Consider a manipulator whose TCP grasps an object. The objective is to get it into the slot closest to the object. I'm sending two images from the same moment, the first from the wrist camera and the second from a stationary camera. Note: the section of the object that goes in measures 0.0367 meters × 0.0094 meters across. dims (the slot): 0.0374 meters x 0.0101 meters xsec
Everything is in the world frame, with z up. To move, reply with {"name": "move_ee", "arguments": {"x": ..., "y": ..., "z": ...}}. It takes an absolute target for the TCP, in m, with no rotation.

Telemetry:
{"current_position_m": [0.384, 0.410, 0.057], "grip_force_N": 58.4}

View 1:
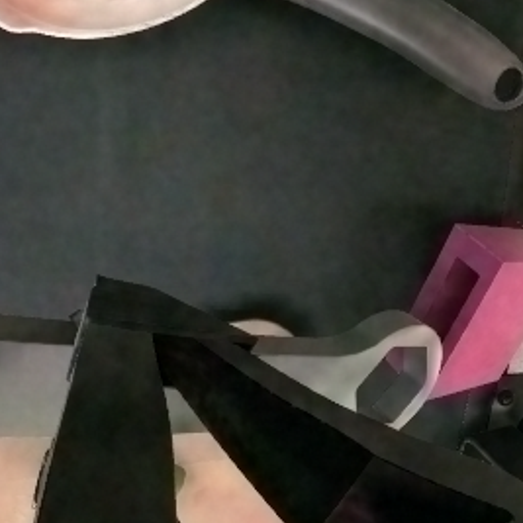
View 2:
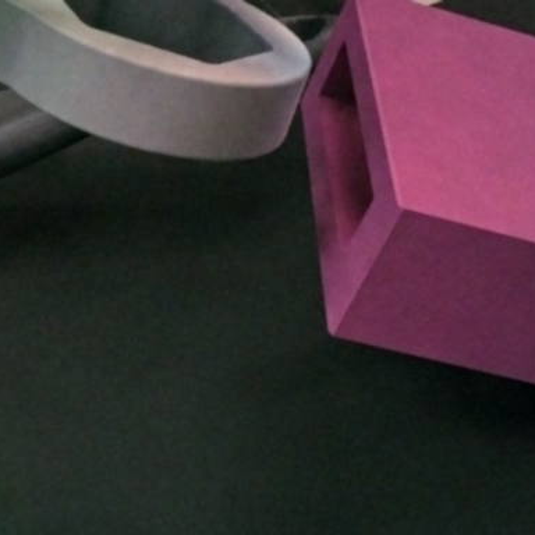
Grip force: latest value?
58.4 N
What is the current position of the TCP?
[0.384, 0.410, 0.057]
